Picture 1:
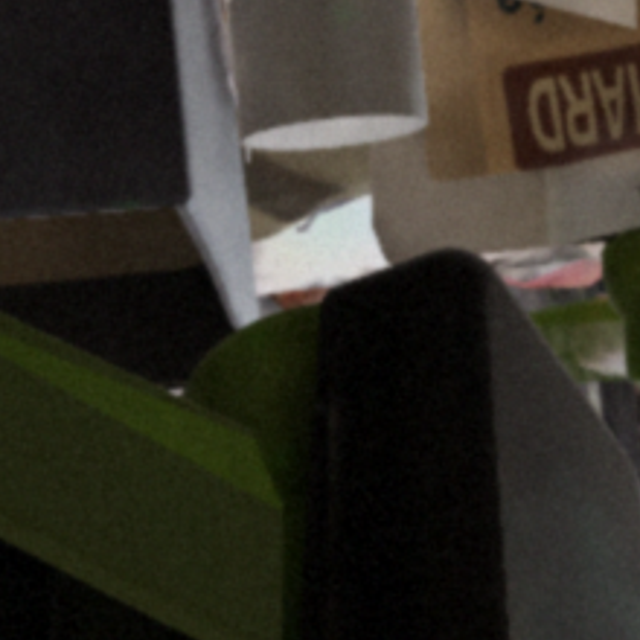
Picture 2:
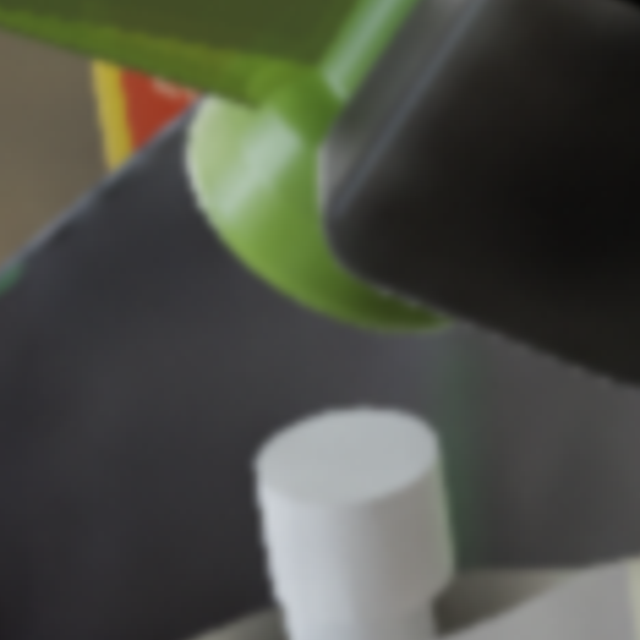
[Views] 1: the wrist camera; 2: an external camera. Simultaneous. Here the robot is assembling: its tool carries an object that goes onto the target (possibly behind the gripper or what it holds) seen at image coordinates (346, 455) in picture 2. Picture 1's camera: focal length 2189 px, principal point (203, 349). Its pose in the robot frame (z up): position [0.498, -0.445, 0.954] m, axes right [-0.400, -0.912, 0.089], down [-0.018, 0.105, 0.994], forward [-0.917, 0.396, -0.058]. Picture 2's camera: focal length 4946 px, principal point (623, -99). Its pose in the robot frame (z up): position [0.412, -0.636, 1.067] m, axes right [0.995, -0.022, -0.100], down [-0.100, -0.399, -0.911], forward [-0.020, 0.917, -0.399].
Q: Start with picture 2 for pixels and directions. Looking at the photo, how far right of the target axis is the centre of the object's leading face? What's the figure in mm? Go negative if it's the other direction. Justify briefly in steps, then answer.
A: Leading end at (326, 237), target at (346, 455)
Gap along the axis ≈ 13.0 mm
Pushed straight on, it lands at (356, 453)
Its miss has a component of 10.5 px right
Scale that way ≈ 18.88 px/mm
Offset = 10.5 / 18.88 = 0.6 mm
=> +0.6
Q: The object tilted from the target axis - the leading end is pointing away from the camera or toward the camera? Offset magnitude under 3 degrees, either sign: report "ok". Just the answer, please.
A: Away
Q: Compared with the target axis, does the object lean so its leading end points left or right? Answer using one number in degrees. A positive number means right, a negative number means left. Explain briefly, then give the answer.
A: Leading end at (326, 237)
10 mm back along its center line: (412, 96)
If it were straight, that would be at (302, 64)
The difference has a component of 104.3 px right
At about 19.57 px/mm, that's 104.3 / 19.57 = 5.3 mm
Its tail end leans asin(5.3 / 10) = 32° that way, so its leading end points left
=> -32
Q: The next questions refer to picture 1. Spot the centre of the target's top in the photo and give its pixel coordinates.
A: (335, 133)
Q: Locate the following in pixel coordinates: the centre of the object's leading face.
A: (352, 380)
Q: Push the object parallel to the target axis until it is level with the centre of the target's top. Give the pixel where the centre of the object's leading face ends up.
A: (329, 133)
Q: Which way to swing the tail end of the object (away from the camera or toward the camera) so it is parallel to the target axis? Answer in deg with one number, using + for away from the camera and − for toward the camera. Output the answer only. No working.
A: +34
